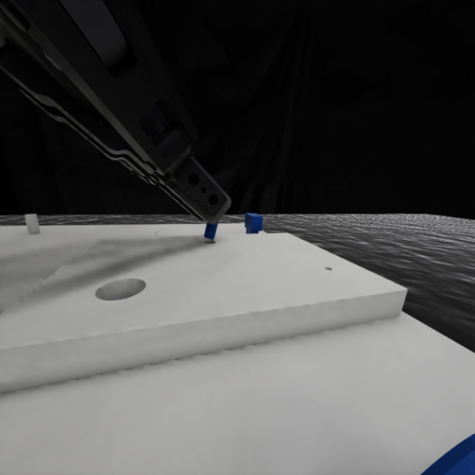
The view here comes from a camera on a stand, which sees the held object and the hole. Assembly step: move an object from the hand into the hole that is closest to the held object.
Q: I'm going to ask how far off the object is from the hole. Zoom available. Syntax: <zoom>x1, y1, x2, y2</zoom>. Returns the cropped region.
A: <zoom>160, 190, 260, 290</zoom>
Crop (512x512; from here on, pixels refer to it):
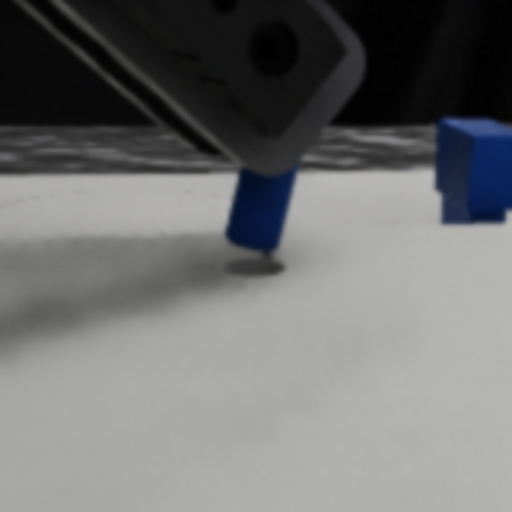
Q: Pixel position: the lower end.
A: [251, 243]
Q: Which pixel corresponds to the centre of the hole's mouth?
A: [252, 266]
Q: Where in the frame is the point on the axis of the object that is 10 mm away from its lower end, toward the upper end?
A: [267, 176]
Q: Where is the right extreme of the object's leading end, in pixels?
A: [278, 249]
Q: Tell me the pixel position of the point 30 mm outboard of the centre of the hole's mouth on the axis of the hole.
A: [254, 47]
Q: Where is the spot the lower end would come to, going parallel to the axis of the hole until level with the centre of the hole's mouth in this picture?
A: [250, 259]
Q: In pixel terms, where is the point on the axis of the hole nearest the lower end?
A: [252, 250]
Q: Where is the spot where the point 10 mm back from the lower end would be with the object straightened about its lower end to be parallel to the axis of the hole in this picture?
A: [251, 174]
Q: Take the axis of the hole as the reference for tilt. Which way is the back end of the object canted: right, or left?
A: It's canted right.
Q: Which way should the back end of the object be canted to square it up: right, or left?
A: It should be canted left.
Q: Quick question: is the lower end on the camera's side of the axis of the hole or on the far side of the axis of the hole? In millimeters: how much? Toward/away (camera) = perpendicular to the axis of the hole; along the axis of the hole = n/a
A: 4 mm to the far side
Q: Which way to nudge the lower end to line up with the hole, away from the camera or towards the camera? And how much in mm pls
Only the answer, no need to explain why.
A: 4 mm towards
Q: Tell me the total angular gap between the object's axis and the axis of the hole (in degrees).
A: 13
